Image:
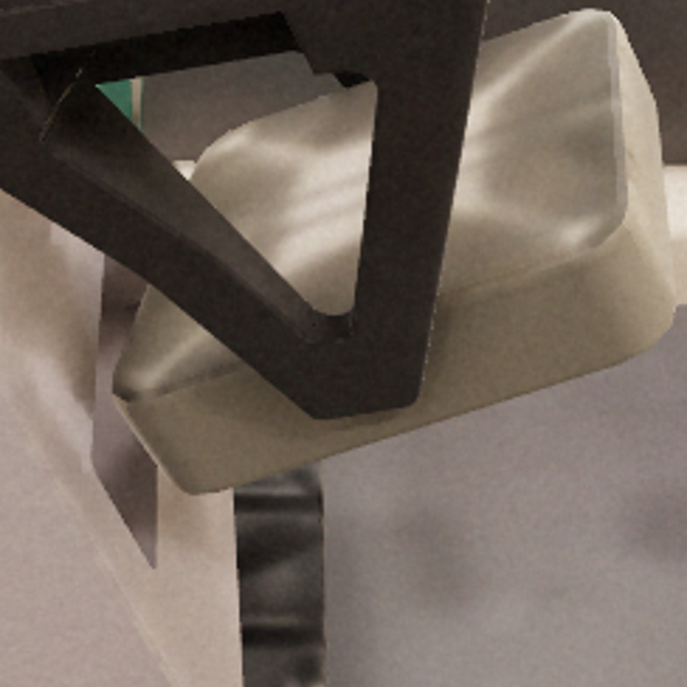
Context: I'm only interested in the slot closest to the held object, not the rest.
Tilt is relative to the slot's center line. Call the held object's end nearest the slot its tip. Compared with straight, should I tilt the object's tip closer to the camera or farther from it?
Closer to the camera.

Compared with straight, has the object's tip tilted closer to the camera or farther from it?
Farther from the camera.

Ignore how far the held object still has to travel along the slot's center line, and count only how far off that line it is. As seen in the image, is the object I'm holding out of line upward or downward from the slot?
upward

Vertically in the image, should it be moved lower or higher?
Lower

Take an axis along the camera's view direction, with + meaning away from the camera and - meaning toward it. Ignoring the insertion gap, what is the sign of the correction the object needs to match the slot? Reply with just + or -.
+

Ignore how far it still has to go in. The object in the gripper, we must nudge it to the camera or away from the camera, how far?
Away from the camera, 3.5 mm.

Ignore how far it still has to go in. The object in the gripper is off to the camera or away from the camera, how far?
To the camera, 3.5 mm.

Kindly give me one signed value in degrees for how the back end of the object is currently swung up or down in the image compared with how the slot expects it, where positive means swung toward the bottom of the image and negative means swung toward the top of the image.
+2.8°

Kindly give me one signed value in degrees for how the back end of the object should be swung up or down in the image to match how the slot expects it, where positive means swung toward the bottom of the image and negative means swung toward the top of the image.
-2.8°

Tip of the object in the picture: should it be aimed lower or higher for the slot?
lower
